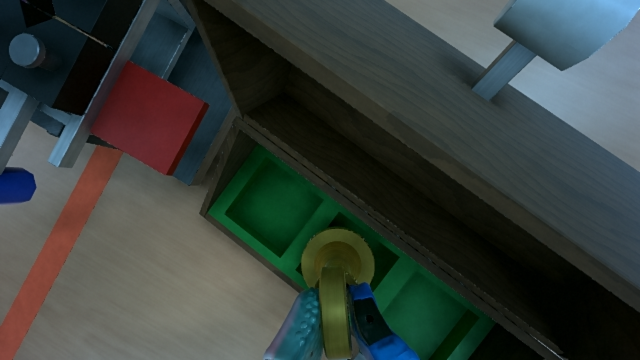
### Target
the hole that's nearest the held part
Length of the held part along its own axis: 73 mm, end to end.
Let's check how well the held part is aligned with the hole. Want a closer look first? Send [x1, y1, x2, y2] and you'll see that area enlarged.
[240, 90, 490, 340]
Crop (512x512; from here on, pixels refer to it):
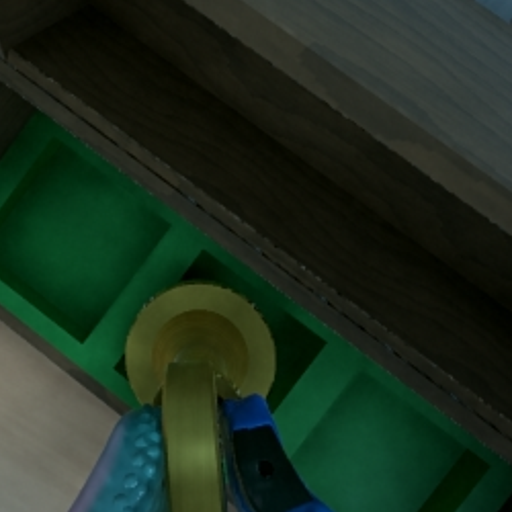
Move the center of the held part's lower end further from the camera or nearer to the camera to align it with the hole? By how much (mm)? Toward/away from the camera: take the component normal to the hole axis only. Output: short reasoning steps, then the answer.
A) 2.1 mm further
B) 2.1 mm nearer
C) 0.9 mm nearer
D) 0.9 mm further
Leading end at (200,352), hole at (218,355)
Gap along the axis ≈ 3.7 mm
Pushed straight in, it lands at (200,348)
Its miss has a component of 7.5 px nearer to the camera
Scale that way ≈ 3.57 px/mm
Offset = 7.5 / 3.57 = 2.1 mm
=> A
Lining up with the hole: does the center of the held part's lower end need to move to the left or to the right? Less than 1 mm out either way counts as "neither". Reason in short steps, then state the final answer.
Leading end at (200,352), hole at (218,355)
Gap along the axis ≈ 3.7 mm
Pushed straight in, it lands at (200,348)
Its miss has a component of 18.2 px to the left
Scale that way ≈ 3.56 px/mm
Offset = 18.2 / 3.56 = 5.1 mm
=> right
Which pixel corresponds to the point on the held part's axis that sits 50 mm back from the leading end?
(197,427)
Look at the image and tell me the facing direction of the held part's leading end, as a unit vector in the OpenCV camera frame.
[0.08, 0.04, 1.00]
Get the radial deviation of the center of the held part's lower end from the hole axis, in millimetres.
5.5 mm
